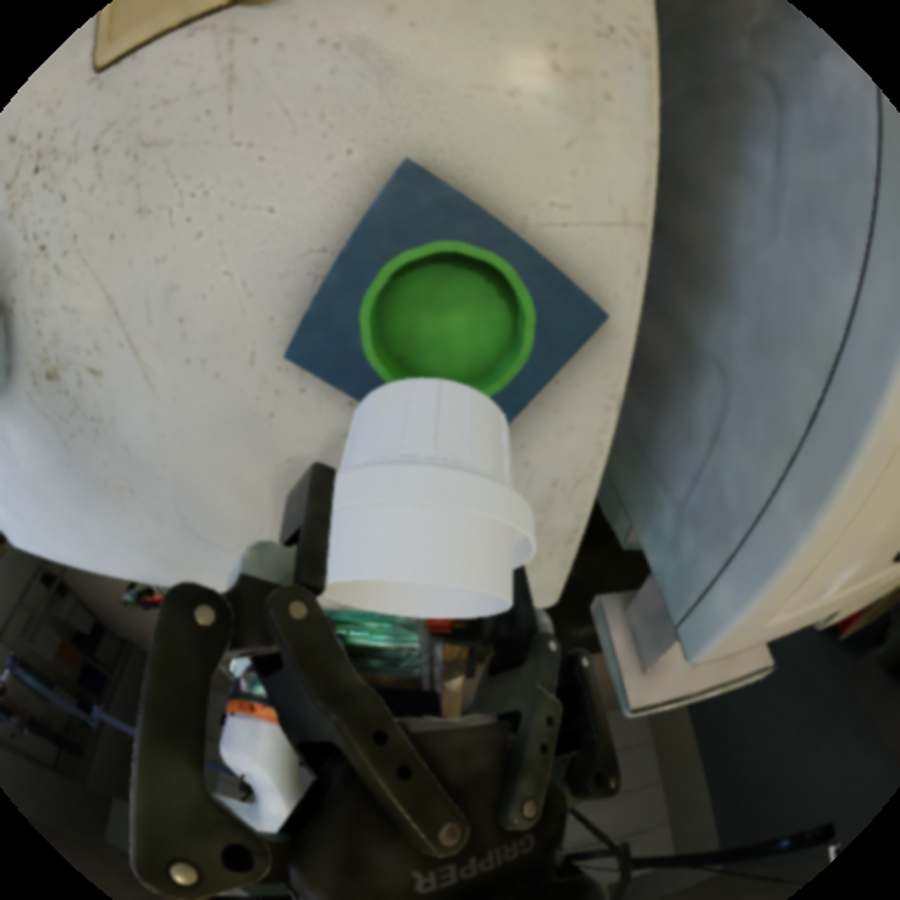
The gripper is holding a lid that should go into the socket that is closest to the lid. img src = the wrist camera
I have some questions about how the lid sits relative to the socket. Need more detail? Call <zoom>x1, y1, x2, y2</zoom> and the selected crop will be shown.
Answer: <zoom>190, 110, 710, 630</zoom>
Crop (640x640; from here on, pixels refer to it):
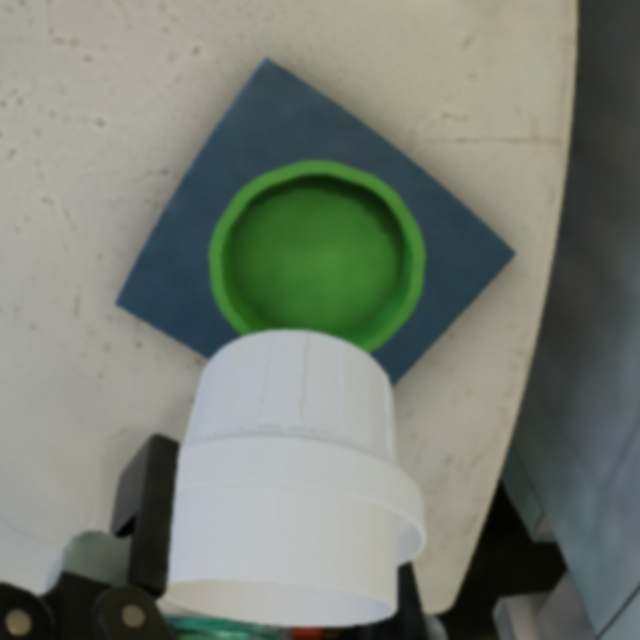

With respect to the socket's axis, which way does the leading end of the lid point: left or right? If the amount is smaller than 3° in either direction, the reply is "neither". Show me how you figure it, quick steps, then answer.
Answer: Leading end at (296, 393)
50 mm back along its center line: (281, 552)
If it were straight, that would be at (289, 514)
The difference has a component of 7.8 px left
At about 4.18 px/mm, that's 7.8 / 4.18 = 1.9 mm
Its tail end leans asin(1.9 / 50) = 2° that way, so its leading end points right
So: neither

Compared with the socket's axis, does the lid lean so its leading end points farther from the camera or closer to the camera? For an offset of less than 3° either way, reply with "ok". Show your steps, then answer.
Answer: If it were straight, the lid would be seen about 33° from end-on
It's seen about 54° from end-on
Its tail end leans 54 - 33 = 21° farther from the camera, so its leading end points closer to the camera
So: closer

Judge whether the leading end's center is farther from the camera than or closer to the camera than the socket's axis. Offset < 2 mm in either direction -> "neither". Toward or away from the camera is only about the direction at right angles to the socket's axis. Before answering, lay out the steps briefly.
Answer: Leading end at (296, 393), socket at (317, 269)
Gap along the axis ≈ 23.4 mm
Pushed straight in, it lands at (298, 356)
Its miss has a component of 87.6 px farther from the camera
Scale that way ≈ 2.76 px/mm
Offset = 87.6 / 2.76 = 31.7 mm
So: farther

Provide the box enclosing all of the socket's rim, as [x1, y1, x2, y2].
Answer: [221, 173, 412, 355]

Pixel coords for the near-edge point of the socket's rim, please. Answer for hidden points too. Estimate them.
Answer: (322, 173)

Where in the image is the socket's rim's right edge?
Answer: (412, 276)

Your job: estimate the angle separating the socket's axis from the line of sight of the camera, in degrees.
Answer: 18

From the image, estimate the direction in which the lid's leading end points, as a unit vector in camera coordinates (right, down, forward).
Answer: [0.05, -0.83, 0.55]
